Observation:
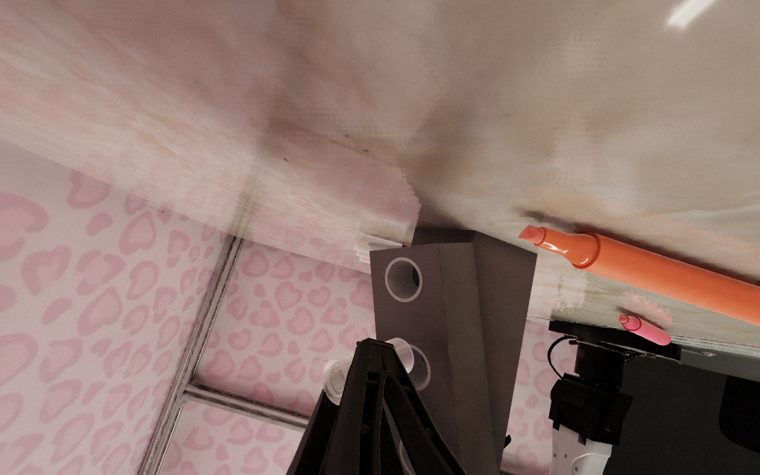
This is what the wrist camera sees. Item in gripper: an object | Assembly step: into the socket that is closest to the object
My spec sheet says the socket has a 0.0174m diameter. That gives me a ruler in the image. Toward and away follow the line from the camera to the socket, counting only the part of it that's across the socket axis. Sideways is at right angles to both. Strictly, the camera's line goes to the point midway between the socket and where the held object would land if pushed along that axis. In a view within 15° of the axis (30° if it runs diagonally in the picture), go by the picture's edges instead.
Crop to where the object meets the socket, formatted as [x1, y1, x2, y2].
[300, 250, 450, 400]
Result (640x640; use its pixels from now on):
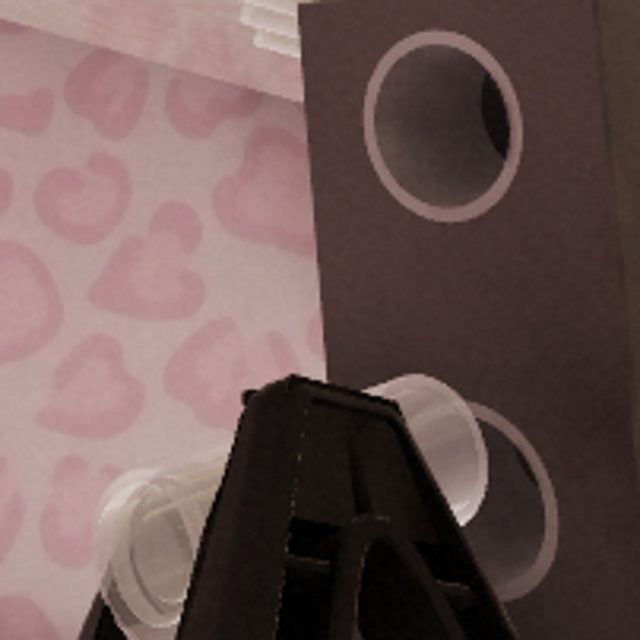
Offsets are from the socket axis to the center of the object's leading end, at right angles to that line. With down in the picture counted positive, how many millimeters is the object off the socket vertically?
-6 mm
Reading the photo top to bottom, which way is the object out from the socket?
Toward the top
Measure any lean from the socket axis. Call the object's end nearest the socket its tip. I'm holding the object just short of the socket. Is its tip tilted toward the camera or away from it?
Toward the camera.
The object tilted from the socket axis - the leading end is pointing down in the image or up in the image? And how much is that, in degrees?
Down, 4°
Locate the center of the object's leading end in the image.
(427, 451)
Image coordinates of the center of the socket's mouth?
(472, 499)
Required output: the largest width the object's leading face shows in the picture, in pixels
160 px
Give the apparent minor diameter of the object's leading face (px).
111 px
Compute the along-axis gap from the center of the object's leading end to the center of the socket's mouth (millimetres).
6 mm
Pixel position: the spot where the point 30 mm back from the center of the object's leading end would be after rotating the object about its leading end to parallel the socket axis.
(222, 560)
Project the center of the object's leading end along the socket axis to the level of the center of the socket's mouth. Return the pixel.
(460, 433)
